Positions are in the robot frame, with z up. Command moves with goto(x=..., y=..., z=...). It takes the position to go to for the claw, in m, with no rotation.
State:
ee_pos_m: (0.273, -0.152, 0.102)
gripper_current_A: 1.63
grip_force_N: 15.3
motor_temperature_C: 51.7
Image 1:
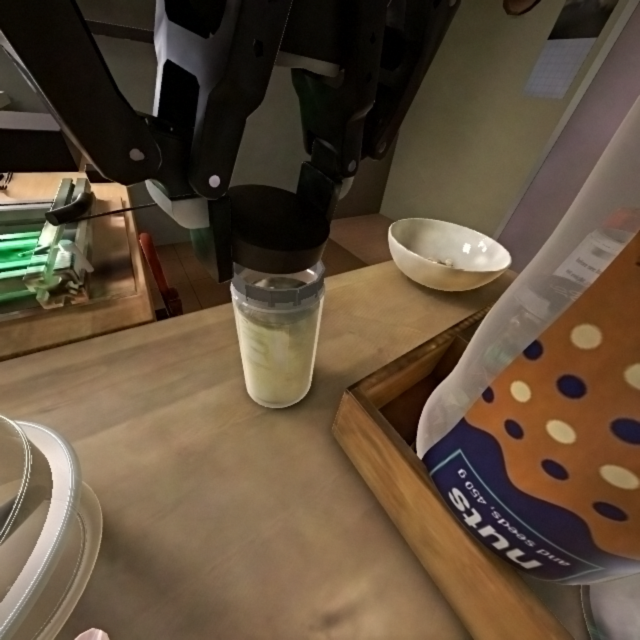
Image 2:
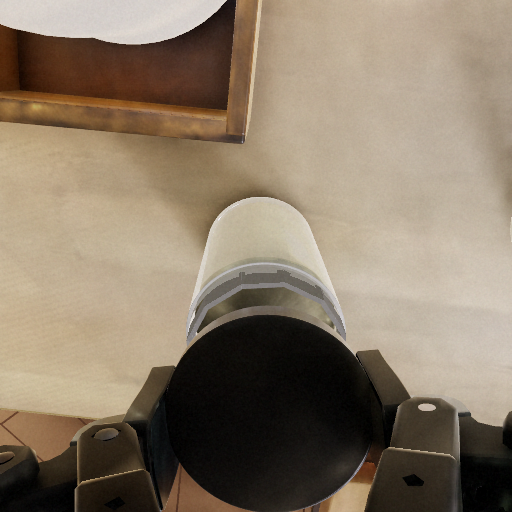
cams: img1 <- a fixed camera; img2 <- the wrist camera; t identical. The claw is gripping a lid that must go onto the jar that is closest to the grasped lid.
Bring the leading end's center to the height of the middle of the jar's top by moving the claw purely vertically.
goto(x=0.273, y=-0.152, z=0.091)
